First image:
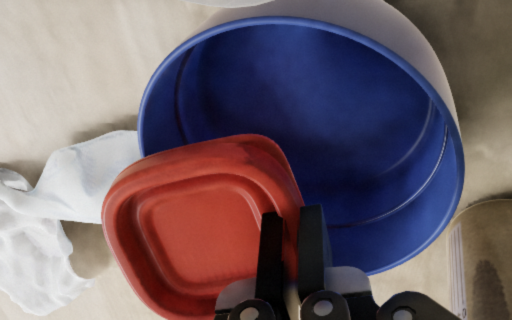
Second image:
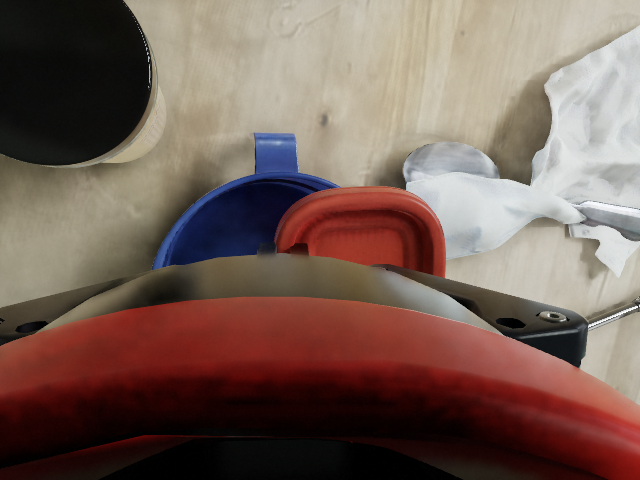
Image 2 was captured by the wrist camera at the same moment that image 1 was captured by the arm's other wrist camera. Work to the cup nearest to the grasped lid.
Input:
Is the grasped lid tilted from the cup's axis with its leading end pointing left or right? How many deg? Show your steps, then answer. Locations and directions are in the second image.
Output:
Leading end at (354, 272)
10 mm back along its center line: (357, 282)
If it were straight, that would be at (363, 278)
The difference has a component of 4.7 px left
At about 2.44 px/mm, that's 4.7 / 2.44 = 1.9 mm
Its tail end leans asin(1.9 / 10) = 11° that way, so its leading end points right
Final answer: right, 11°
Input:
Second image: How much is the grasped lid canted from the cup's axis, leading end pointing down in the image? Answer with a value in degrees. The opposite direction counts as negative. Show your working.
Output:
Leading end at (354, 272)
10 mm back along its center line: (357, 282)
If it were straight, that would be at (363, 278)
The difference has a component of 3.6 px down in the image
At about 2.52 px/mm, that's 3.6 / 2.52 = 1.4 mm
Its tail end leans asin(1.4 / 10) = 8° that way, so its leading end points up in the image
Final answer: -8
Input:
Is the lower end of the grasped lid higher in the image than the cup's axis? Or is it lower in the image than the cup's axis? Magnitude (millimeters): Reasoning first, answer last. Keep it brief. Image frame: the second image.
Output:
Leading end at (354, 272), cup at (282, 300)
Gap along the axis ≈ 11.5 mm
Pushed straight in, it lands at (345, 266)
Its miss has a component of 29.6 px up in the image
Scale that way ≈ 2.29 px/mm
Offset = 29.6 / 2.29 = 12.9 mm
Final answer: higher, 12.9 mm
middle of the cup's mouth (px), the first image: (288, 173)
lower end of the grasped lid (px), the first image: (214, 228)
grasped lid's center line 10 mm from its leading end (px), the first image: (209, 245)
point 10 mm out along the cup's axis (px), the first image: (282, 193)
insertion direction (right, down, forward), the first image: [0.25, -0.61, 0.75]
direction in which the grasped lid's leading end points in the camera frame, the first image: [0.11, -0.46, 0.88]
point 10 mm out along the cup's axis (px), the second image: (287, 307)
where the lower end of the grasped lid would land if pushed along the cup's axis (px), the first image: (224, 205)
